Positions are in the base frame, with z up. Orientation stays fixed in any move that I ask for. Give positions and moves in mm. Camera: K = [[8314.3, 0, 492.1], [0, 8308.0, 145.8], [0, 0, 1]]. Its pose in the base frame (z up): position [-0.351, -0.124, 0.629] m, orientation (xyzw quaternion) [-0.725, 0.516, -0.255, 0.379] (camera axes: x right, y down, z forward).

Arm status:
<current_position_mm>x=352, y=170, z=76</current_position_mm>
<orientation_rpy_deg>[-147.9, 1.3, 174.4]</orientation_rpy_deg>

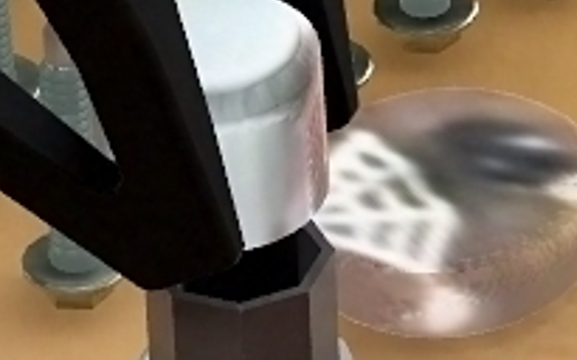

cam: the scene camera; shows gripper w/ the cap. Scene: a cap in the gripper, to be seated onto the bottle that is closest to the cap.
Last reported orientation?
[-147.9, 1.3, 174.4]
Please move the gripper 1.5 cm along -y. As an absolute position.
x=352, y=155, z=76
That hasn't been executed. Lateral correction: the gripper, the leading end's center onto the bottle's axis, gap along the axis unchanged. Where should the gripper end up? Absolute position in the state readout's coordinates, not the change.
x=353, y=167, z=76
